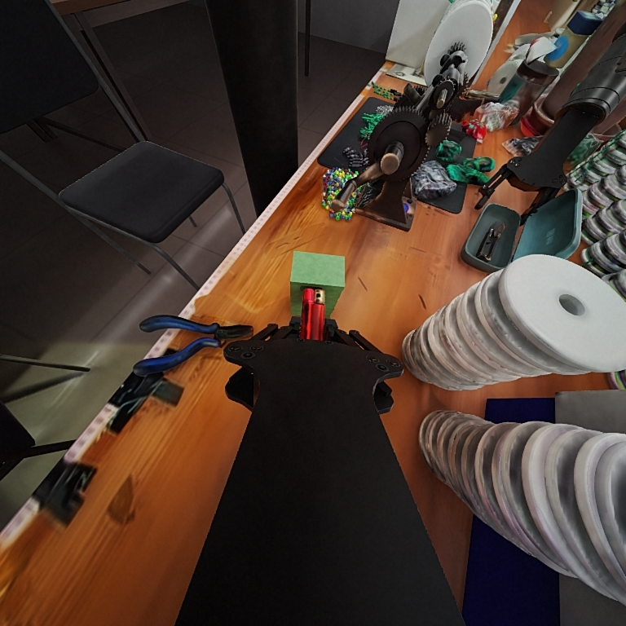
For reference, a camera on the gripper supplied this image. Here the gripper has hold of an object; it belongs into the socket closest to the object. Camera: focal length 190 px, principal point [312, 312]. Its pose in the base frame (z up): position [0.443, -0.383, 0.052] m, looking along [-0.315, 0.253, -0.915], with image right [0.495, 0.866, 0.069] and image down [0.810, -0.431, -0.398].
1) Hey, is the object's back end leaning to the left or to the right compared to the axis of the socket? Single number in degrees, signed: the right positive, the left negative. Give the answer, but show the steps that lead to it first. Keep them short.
Leading end at [314, 290]
30 mm back along its center line: [312, 319]
If it were straight, that would be at [312, 319]
The difference has a component of 0.4 px to the left
At about 1.1 px/mm, that's 0.4 / 1.1 = 0.4 mm
Its back end leans asin(0.4 / 30) = 1° that way, so its leading end points to the right
Final answer: -1

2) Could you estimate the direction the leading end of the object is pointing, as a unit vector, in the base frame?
[-0.83, 0.55, 0.00]

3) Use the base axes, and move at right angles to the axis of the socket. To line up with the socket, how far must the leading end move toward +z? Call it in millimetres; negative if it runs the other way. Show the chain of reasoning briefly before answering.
Move to the right ≈ -3.4 mm, along [0.54, 0.84, 0.04]
Move further from the camera ≈ 1.8 mm, along [0.02, 0.03, -1.00]
z: -3.4 × 0.04 + 1.8 × -1.0 = -1.9 mm
Final answer: -1.9

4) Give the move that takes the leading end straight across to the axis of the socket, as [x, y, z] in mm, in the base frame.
[-1.8, -2.8, -1.9]

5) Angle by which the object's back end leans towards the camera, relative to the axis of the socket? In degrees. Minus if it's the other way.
0

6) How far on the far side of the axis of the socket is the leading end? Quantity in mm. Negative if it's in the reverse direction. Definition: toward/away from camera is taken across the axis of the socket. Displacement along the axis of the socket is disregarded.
-1.8
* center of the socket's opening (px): [311, 289]
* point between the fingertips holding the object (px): [312, 324]
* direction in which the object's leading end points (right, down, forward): [0.07, -0.91, 0.41]
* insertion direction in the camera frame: [0.05, -0.91, 0.40]
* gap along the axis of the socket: 2.2 mm
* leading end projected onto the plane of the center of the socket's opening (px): [314, 288]
